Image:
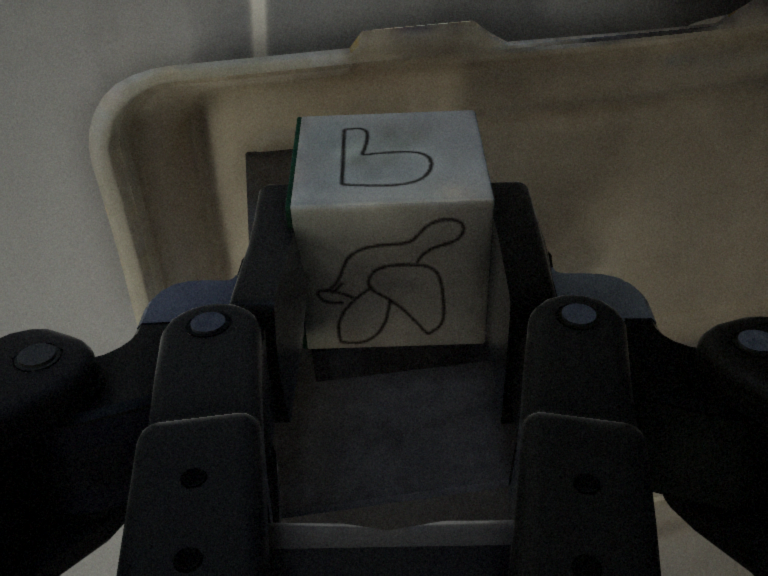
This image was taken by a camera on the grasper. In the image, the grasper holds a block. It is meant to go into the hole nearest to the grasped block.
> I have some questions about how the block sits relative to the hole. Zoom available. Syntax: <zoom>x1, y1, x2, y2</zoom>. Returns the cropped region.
<zoom>170, 0, 580, 410</zoom>
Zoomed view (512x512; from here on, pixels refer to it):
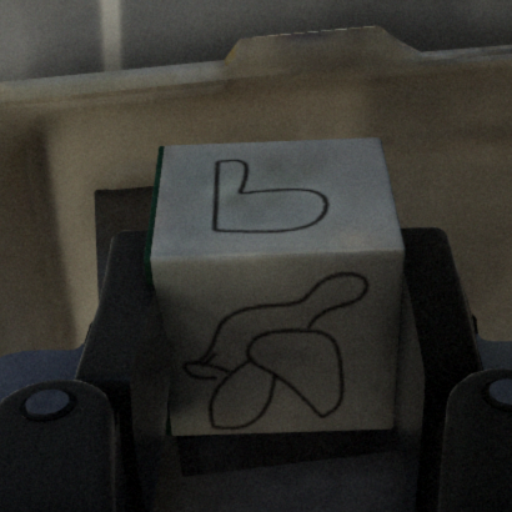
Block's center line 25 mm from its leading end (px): [271, 222]
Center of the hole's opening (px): [279, 399]

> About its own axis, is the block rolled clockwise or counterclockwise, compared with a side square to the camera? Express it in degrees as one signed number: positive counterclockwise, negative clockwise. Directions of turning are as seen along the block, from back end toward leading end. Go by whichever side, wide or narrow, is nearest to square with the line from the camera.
-1

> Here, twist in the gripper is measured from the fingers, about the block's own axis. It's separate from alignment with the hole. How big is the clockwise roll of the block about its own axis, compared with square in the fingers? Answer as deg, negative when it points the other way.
-1
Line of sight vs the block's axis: 50°

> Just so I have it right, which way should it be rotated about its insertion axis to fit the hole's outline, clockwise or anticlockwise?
Anticlockwise

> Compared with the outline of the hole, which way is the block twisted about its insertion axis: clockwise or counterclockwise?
It's twisted clockwise.

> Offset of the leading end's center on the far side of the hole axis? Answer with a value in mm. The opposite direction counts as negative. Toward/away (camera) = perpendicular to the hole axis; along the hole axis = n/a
-0.4

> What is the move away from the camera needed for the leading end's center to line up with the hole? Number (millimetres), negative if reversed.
0.4
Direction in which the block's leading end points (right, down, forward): [0.04, 0.77, 0.63]

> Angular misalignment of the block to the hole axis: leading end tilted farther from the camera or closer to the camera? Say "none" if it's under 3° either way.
Farther
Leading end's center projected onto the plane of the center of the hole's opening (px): [278, 400]
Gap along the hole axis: 6.2 mm
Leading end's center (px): [277, 367]
